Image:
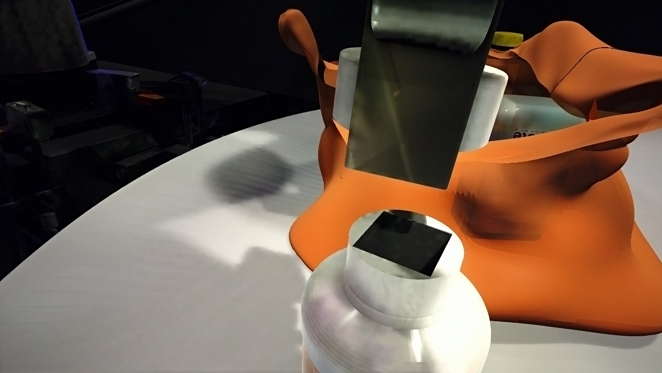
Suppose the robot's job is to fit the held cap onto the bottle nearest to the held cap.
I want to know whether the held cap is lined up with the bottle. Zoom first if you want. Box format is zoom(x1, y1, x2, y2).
zoom(260, 60, 540, 340)
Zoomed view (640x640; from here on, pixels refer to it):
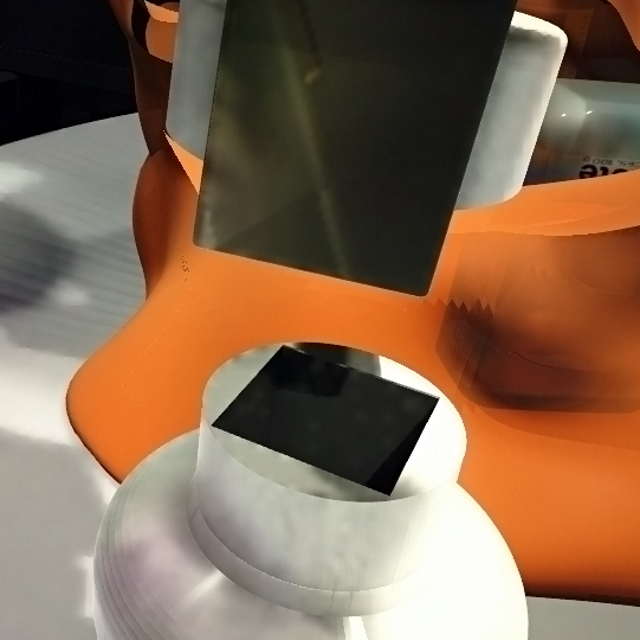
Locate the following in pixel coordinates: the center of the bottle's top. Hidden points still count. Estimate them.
(332, 411)
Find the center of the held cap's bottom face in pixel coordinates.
(339, 144)
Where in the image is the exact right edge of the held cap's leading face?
(520, 176)
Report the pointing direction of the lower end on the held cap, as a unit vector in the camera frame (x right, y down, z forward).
[-0.11, 0.89, 0.45]
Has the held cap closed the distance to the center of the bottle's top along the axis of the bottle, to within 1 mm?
no
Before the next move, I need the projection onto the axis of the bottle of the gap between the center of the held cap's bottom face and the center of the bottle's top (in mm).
29.6
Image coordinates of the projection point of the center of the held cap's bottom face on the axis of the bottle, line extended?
(374, 175)
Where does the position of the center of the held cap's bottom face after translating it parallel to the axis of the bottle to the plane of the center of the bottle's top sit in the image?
(305, 365)
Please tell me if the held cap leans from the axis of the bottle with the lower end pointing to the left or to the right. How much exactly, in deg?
3° left
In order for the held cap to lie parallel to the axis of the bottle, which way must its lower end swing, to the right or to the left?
right
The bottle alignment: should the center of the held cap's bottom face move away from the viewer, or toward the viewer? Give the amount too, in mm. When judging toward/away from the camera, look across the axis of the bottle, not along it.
8.9 mm toward
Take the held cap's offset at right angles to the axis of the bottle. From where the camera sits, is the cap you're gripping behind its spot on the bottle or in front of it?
Behind
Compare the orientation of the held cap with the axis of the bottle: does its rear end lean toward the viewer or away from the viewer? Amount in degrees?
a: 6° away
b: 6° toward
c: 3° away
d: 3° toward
c
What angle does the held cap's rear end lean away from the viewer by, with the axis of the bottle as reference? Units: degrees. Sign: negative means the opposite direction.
+3
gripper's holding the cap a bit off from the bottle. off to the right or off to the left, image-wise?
to the left
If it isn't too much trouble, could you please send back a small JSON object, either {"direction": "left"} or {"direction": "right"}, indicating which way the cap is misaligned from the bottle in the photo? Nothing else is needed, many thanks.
{"direction": "left"}
